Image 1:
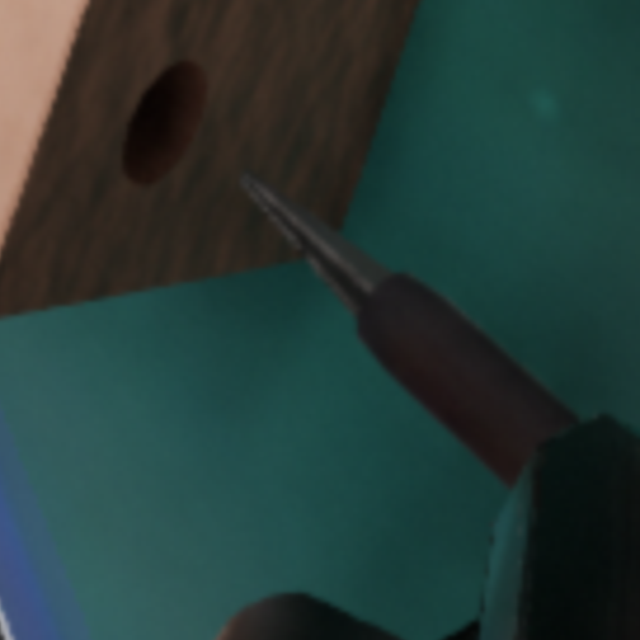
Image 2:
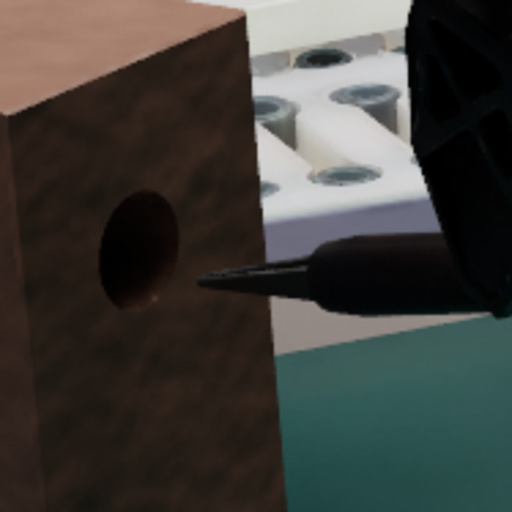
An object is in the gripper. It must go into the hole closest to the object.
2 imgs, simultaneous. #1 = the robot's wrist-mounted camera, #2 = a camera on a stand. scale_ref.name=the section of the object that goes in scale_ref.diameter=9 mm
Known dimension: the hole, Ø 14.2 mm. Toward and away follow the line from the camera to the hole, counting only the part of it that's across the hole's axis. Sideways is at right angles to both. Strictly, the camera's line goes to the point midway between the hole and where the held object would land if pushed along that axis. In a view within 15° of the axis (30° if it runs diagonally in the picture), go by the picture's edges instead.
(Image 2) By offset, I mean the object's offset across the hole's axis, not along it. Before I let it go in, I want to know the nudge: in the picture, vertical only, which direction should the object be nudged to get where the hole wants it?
Up
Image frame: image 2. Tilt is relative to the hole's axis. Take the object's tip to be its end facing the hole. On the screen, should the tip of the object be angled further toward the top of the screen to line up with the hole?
Yes
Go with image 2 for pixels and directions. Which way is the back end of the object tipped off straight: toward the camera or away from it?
The back end is tipped toward the camera.
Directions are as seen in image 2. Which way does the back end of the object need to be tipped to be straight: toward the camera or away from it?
The back end needs to be tipped away from the camera.
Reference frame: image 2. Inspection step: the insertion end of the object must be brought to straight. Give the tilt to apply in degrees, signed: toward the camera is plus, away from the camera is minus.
13°
